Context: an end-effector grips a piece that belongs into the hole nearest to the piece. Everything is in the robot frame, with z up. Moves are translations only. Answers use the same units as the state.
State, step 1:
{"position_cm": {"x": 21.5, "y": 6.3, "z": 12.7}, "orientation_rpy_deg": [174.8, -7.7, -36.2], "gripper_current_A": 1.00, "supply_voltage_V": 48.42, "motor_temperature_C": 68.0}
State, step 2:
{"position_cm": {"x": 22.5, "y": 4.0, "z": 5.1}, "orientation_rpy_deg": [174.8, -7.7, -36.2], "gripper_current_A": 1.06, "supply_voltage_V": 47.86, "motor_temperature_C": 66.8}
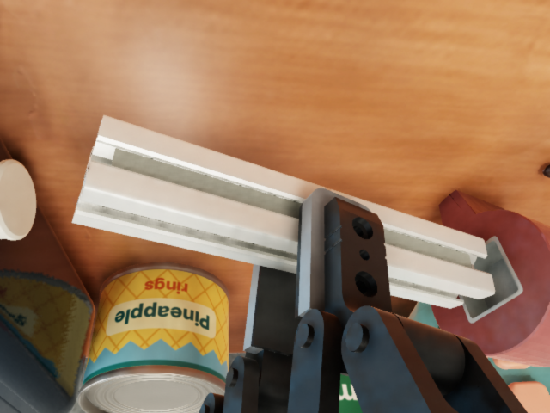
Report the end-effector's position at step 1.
{"x": 21.5, "y": 6.3, "z": 12.7}
